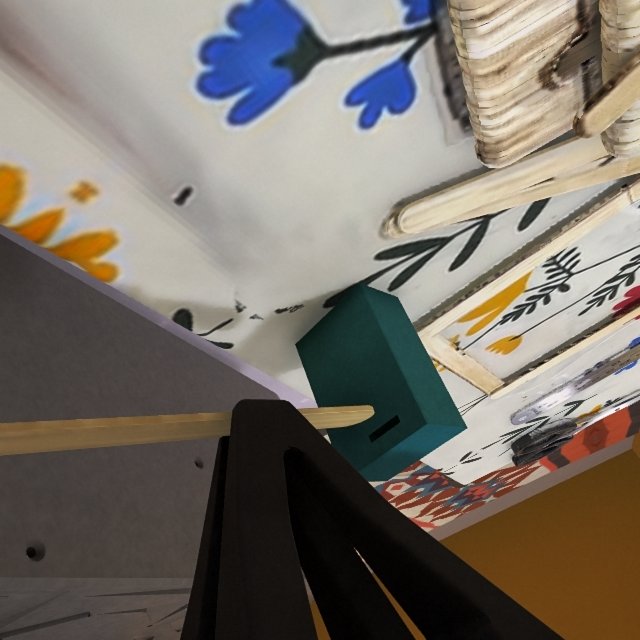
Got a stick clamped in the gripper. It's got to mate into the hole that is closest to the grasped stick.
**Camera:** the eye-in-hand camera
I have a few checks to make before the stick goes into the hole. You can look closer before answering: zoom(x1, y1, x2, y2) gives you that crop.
zoom(290, 350, 450, 510)
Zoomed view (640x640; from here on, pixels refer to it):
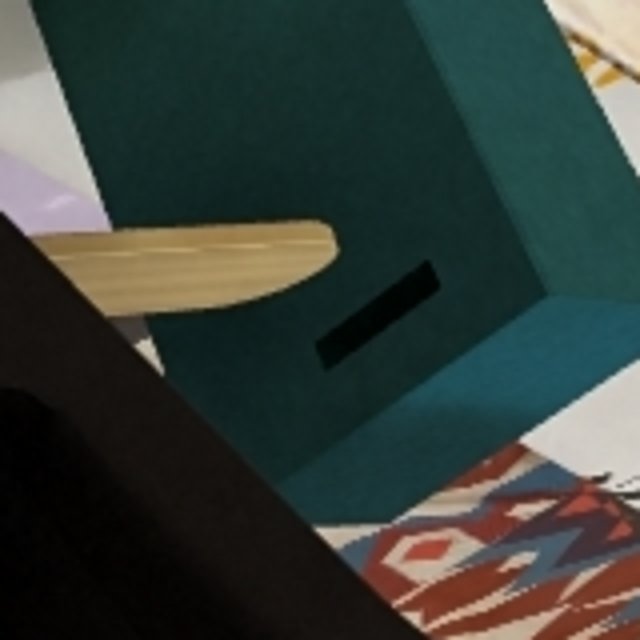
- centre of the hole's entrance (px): (376, 316)
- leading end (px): (313, 261)
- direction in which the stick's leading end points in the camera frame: [0.77, 0.07, 0.64]
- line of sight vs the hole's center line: 38 degrees
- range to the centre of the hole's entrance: 16.2 cm
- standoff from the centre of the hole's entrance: 9.9 mm
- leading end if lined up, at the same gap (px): (290, 309)
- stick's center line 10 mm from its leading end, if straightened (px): (219, 251)
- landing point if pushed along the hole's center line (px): (398, 271)
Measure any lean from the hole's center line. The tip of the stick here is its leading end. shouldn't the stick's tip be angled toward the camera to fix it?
no
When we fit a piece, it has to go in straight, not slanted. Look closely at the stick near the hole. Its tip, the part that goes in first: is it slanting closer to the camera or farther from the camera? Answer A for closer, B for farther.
A
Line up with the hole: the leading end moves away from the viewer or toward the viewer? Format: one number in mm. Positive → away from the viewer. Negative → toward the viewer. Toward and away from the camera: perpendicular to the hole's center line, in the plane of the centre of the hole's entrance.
1.8
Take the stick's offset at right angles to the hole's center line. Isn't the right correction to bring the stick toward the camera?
No
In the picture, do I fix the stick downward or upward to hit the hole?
Fix it downward in the picture.
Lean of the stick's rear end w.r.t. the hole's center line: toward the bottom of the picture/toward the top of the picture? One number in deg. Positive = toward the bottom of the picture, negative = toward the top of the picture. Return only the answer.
7
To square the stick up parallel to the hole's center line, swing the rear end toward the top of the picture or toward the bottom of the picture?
up
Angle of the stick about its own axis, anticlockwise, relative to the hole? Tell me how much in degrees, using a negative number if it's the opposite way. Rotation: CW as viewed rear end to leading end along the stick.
-8
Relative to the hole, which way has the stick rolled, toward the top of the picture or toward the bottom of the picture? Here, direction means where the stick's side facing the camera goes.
down
